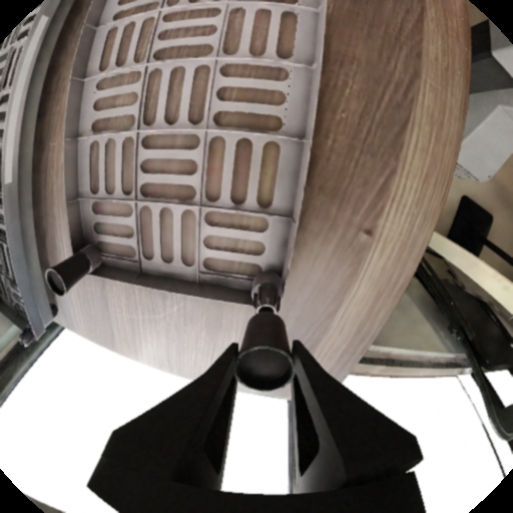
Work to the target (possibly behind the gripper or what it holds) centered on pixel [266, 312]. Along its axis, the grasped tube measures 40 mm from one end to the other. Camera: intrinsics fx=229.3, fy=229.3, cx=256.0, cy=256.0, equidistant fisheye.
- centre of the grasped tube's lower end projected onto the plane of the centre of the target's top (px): (267, 303)
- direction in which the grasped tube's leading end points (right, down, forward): [0.06, -0.20, 0.98]

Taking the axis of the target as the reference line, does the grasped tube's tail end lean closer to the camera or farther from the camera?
closer

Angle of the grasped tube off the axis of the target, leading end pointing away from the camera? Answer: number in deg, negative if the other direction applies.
12.6
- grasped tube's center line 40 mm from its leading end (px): (264, 371)

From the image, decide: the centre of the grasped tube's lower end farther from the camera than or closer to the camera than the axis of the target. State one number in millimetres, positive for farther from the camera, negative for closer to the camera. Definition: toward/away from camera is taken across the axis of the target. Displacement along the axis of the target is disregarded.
-7.9

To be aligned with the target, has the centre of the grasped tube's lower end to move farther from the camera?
yes
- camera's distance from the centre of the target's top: 16.1 cm
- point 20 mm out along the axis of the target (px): (265, 331)
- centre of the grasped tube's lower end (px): (266, 327)
